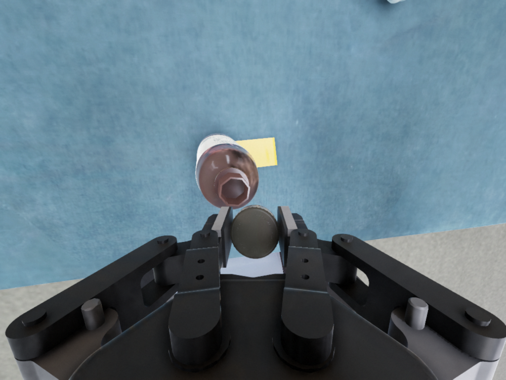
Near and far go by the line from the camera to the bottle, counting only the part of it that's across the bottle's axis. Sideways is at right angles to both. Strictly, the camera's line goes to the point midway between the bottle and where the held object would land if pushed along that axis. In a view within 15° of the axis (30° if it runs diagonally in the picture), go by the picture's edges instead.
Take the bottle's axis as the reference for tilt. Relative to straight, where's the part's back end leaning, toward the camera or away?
It's leaning toward the camera.
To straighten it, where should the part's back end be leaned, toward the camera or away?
It should be leaned away from the camera.
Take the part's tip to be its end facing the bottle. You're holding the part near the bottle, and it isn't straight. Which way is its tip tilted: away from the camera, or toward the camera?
away
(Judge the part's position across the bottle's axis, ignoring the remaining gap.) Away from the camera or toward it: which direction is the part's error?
Away from the camera.
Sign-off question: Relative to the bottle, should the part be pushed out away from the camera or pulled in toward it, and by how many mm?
In toward the camera, 15.8 mm
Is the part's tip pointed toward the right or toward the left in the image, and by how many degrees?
Toward the right, 5°
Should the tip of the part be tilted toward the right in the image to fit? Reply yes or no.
no
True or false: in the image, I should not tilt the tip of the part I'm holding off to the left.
False
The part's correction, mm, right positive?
-1.9 mm
